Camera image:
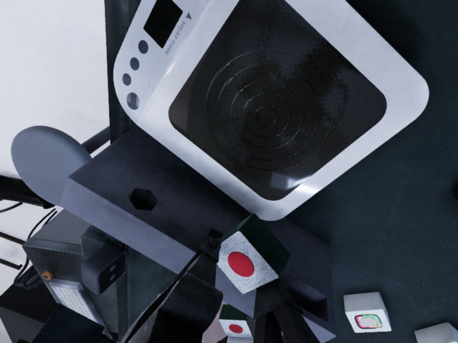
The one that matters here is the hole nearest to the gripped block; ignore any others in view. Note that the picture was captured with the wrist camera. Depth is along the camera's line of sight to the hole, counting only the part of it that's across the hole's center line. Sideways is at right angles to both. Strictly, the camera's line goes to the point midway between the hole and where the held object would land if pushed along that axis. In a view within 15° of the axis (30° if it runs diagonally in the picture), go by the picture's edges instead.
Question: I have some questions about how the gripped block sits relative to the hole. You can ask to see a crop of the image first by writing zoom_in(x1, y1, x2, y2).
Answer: zoom_in(160, 163, 340, 343)
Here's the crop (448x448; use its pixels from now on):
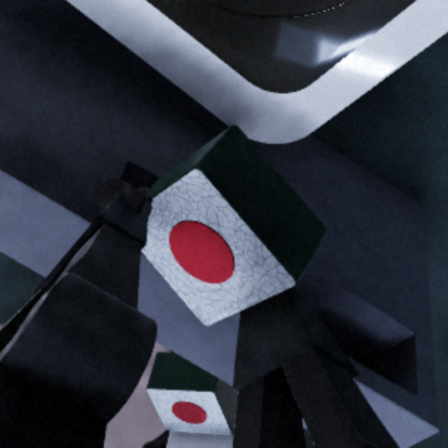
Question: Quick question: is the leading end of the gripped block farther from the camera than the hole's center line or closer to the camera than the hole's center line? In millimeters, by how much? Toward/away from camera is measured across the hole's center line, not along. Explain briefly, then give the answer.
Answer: Leading end at (180, 251), hole at (169, 215)
Gap along the axis ≈ 10.7 mm
Pushed straight in, it lands at (161, 269)
Its miss has a component of 43.1 px closer to the camera
Scale that way ≈ 2.57 px/mm
Offset = 43.1 / 2.57 = 16.8 mm
So: 16.8 mm closer
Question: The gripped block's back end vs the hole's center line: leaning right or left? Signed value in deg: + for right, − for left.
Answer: +9
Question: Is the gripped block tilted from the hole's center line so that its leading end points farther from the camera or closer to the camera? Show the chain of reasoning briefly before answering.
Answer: Leading end at (180, 251)
30 mm back along its center line: (248, 209)
If it were straight, that would be at (238, 192)
The difference has a component of 3.8 px closer to the camera
At about 2.65 px/mm, that's 3.8 / 2.65 = 1.4 mm
Its back end leans asin(1.4 / 30) = 3° that way, so its leading end points farther from the camera
So: farther
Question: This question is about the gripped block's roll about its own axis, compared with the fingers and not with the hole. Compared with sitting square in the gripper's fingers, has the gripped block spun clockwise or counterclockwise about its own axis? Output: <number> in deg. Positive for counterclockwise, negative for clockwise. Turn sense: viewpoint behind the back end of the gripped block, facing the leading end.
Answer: -20
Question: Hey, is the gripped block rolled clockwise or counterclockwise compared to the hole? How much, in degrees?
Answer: 17° clockwise
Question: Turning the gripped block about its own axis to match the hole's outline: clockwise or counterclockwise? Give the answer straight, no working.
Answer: counterclockwise
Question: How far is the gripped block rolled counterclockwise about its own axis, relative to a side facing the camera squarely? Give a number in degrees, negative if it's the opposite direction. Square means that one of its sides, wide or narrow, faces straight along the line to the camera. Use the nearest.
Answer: +16
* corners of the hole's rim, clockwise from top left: (128, 158), (227, 218), (213, 276), (105, 212)
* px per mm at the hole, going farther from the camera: 2.4
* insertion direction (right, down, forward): [-0.48, 0.68, 0.56]
